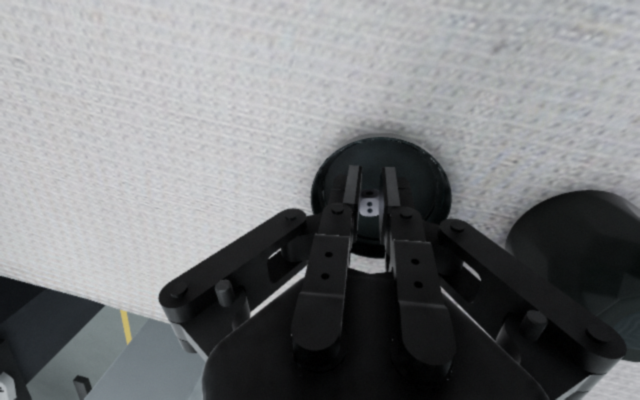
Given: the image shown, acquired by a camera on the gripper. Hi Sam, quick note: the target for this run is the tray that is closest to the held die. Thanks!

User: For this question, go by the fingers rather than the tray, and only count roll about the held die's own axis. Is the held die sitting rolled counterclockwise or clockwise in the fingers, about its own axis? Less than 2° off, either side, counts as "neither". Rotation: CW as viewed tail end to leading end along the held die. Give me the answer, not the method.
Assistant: counterclockwise
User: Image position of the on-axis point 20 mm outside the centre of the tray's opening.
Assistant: [377, 222]
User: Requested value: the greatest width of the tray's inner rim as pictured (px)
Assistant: 137
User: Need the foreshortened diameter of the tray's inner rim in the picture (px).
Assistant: 118
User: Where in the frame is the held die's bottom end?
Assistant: [370, 197]
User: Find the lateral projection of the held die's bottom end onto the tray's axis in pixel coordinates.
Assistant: [378, 207]
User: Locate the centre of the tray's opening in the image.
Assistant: [378, 204]
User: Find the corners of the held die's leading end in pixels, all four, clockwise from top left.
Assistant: [359, 188], [380, 188], [380, 205], [360, 206]
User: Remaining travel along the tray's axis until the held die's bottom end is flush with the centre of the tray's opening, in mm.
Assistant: 4 mm
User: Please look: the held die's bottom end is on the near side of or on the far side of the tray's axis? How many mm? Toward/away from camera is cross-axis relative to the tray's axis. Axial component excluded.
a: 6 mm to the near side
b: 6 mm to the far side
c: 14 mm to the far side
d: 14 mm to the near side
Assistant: a
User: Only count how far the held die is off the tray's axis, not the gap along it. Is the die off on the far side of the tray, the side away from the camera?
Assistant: No
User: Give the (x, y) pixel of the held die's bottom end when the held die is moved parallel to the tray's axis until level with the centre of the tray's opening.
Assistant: [370, 194]
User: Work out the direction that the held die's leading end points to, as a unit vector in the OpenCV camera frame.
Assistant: [0.15, -0.48, 0.86]
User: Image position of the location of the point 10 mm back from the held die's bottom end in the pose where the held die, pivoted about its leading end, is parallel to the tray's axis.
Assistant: [369, 206]
